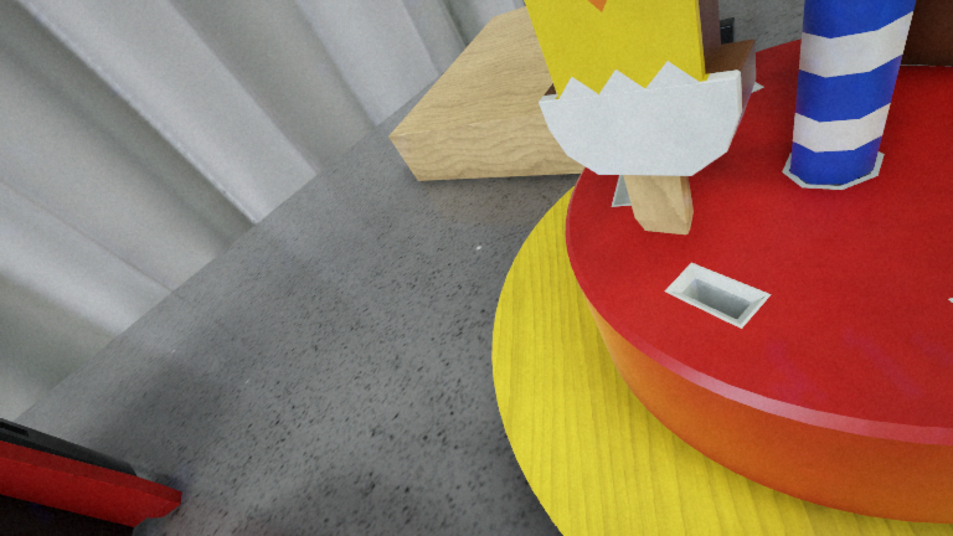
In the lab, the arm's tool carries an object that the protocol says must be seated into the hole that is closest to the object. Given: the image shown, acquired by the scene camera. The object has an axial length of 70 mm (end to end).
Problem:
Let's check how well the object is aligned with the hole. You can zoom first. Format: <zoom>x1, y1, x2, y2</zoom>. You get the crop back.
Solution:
<zoom>500, 60, 810, 370</zoom>
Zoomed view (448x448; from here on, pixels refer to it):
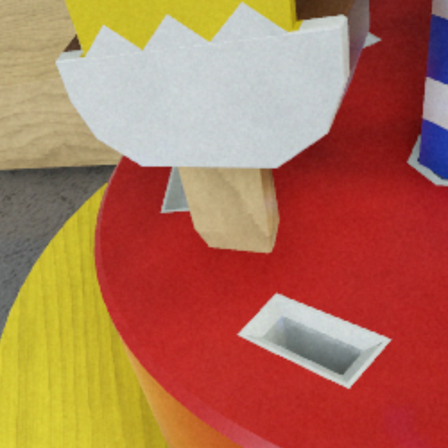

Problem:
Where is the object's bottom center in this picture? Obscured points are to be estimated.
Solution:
x=240, y=247

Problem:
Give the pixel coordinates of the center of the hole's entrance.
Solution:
x=309, y=337

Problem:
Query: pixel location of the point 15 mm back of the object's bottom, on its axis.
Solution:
x=219, y=151

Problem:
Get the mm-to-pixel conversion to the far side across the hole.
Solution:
6.7

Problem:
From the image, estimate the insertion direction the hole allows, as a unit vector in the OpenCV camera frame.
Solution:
[0.43, 0.63, 0.64]

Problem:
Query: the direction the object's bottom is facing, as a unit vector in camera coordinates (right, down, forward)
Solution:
[0.44, 0.63, 0.64]

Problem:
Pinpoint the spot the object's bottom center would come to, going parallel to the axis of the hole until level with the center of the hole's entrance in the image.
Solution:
x=249, y=295

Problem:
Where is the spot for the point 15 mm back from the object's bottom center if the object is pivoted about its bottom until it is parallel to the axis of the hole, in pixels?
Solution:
x=221, y=150

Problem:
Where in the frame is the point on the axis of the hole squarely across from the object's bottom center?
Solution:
x=304, y=287

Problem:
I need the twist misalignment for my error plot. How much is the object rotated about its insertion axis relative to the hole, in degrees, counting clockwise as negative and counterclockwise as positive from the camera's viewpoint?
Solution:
17°

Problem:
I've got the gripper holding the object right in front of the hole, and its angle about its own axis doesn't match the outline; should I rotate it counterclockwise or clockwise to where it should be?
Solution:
Rotate it 17° clockwise.

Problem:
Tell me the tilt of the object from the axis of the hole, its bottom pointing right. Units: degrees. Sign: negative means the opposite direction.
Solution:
1

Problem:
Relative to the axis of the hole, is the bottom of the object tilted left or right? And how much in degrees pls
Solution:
1° right

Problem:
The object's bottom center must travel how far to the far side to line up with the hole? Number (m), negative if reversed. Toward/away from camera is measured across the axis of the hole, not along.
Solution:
-0.0078

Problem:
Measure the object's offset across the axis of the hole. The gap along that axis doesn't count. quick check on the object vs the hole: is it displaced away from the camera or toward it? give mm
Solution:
away from the camera, 7.8 mm
